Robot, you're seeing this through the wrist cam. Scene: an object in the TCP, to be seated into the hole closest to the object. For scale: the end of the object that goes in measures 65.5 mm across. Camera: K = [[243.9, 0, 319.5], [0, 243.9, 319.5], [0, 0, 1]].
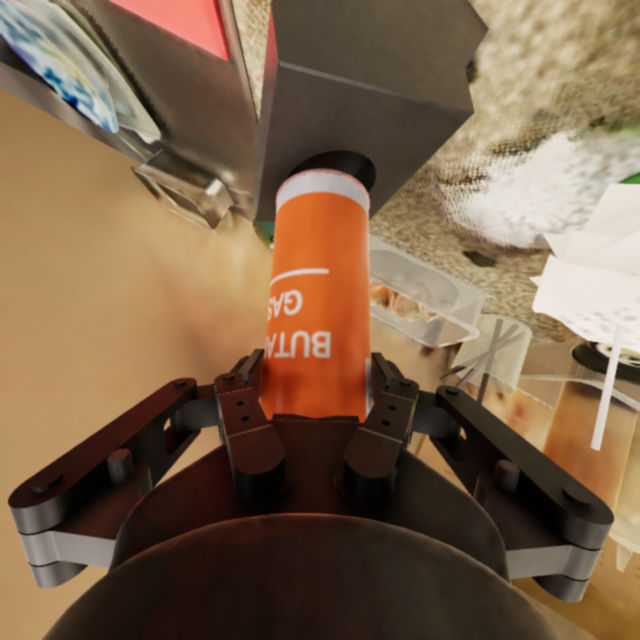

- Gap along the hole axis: 17 mm

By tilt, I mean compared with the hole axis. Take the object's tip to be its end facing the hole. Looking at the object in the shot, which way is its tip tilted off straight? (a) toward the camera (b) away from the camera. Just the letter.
b

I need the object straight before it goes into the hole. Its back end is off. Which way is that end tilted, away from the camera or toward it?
Toward the camera.
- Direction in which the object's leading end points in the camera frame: [0.03, -0.97, 0.24]

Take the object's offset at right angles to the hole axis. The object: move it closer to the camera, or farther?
Farther

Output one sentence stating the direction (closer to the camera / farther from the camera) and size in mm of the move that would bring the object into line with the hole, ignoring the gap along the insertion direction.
Move it 5 mm farther from the camera.
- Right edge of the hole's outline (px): [376, 177]
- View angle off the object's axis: 51°
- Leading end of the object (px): [322, 205]
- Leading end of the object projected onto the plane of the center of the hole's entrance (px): [319, 184]
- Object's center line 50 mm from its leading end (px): [320, 270]
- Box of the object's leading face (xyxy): [276, 167, 369, 232]
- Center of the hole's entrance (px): [330, 186]

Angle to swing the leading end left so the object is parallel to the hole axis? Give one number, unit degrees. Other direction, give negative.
8

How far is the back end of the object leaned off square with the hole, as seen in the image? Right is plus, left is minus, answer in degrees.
-8°
